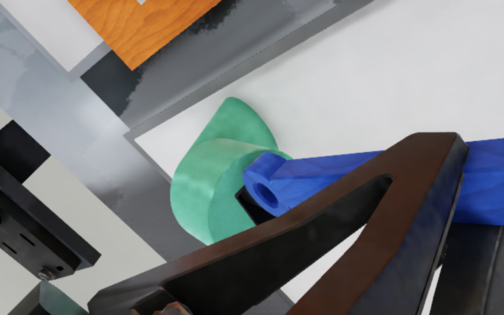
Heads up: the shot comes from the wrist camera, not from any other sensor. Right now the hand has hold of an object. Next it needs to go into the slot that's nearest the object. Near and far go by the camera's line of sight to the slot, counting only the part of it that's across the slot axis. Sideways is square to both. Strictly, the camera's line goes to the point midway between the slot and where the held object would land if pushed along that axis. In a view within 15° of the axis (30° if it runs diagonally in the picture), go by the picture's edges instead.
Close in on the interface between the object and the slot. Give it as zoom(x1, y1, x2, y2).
zoom(200, 80, 420, 300)
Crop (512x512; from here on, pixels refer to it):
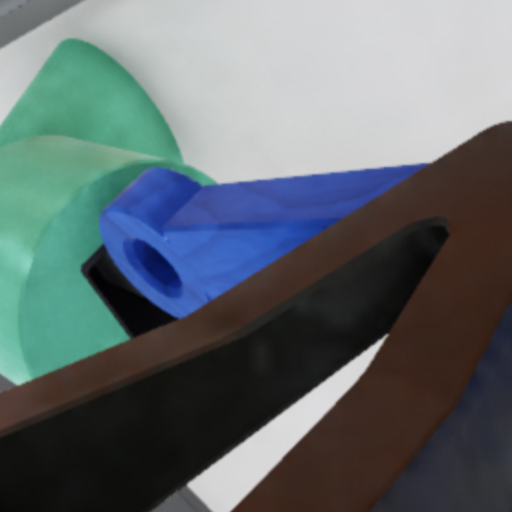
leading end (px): (137, 246)
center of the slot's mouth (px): (146, 299)
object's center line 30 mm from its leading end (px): (252, 244)
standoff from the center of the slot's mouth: 4.0 mm
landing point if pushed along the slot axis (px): (124, 241)
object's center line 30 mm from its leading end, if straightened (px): (259, 289)
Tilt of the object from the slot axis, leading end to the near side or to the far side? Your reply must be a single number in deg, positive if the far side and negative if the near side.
+7
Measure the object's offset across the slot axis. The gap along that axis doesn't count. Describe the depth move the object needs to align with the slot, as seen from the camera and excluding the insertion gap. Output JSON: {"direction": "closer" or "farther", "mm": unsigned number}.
{"direction": "farther", "mm": 8.0}
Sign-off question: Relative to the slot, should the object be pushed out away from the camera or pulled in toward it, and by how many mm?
Out away from the camera, 8.0 mm
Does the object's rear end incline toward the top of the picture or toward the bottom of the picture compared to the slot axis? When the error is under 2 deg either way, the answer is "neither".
up
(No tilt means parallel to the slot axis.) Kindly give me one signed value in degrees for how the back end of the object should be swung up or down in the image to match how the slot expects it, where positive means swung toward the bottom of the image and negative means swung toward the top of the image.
+10°
